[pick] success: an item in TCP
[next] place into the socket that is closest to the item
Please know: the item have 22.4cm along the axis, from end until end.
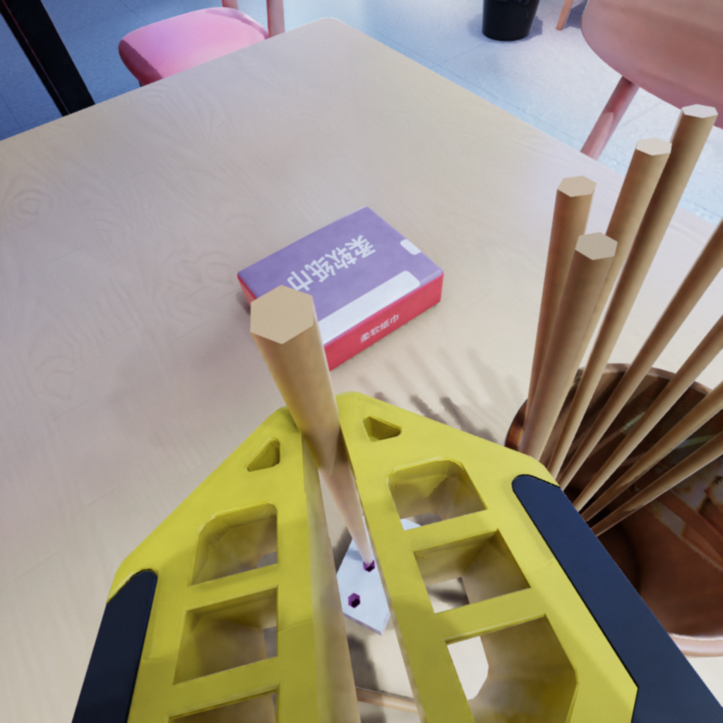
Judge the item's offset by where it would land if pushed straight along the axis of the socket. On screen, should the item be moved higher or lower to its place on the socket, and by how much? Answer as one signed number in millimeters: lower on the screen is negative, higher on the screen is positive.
-2.1 mm

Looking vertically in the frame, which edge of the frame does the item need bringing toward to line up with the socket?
The bottom edge

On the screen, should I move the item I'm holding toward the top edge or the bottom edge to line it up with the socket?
bottom

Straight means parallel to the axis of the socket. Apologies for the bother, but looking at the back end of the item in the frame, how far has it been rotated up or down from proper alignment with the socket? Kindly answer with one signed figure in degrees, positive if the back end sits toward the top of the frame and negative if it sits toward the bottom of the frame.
-4°
